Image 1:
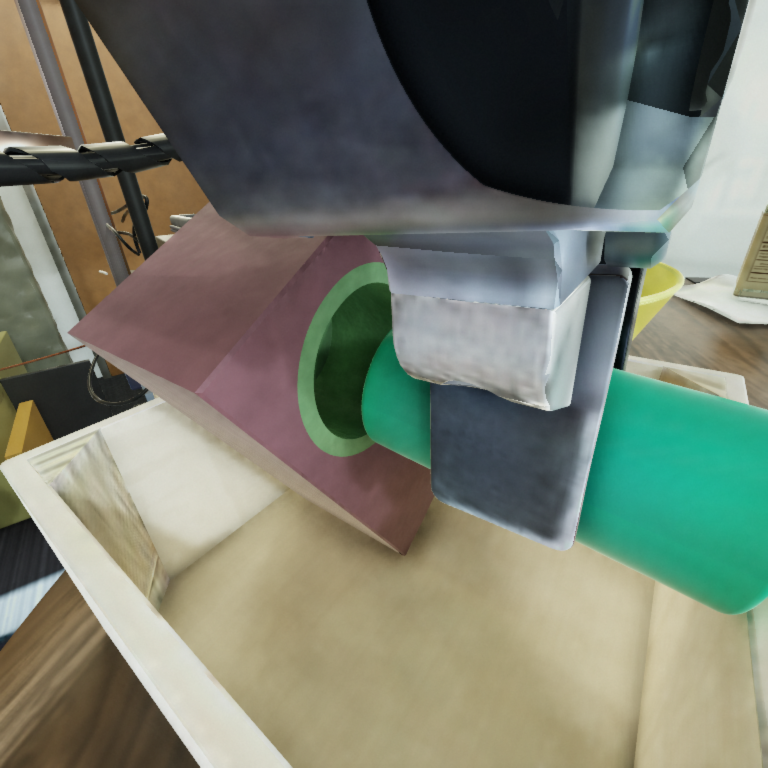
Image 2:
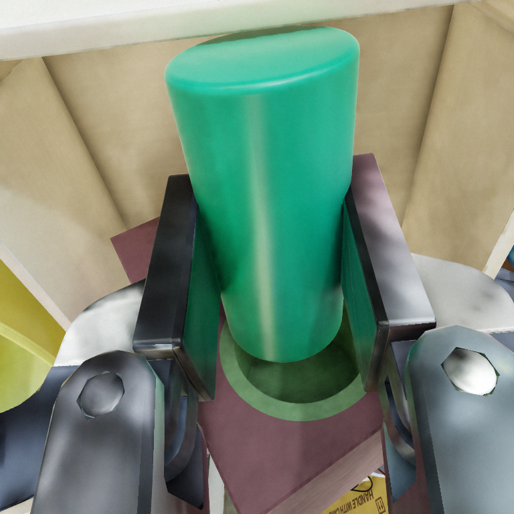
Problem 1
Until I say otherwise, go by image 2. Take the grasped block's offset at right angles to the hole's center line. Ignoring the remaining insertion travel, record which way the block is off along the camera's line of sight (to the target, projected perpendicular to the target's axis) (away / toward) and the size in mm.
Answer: Away, 4.0 mm

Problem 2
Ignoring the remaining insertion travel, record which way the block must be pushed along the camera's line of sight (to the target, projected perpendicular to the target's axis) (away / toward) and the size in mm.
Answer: Toward, 4.0 mm

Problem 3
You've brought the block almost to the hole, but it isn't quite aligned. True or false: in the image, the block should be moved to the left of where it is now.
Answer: False

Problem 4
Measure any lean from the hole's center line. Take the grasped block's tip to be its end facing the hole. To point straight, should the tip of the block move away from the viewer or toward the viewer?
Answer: away

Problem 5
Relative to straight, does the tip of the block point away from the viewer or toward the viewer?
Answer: toward
